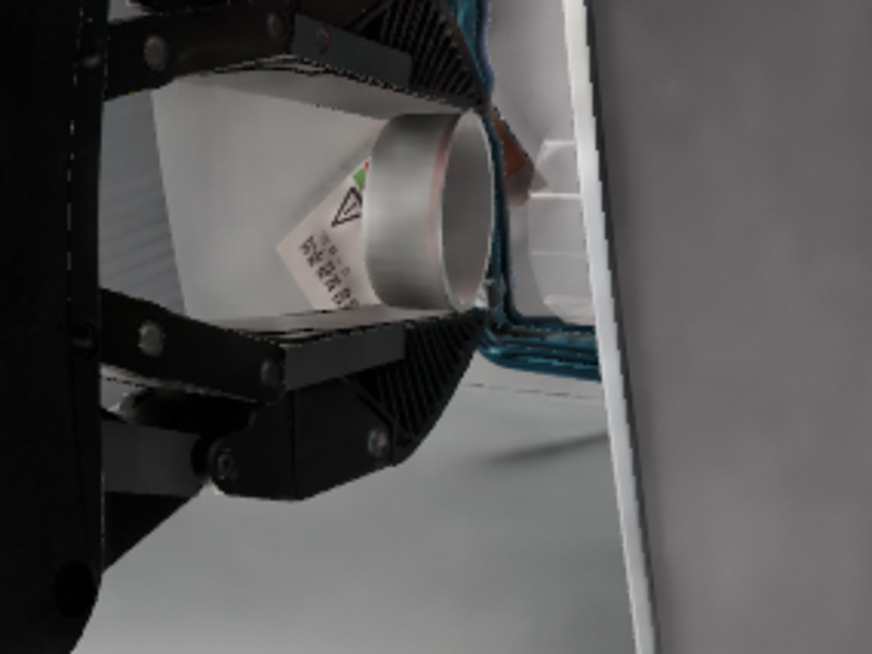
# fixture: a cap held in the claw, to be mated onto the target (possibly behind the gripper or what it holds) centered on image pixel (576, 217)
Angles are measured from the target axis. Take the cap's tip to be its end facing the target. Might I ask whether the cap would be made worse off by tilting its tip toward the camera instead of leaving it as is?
No
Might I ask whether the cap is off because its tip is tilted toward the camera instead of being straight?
No
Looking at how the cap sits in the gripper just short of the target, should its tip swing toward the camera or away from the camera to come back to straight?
Its tip should swing 16° toward the camera.
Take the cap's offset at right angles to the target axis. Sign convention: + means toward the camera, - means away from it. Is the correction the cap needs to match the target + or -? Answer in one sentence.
The correction is +.
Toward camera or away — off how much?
22.9 mm away from the camera.
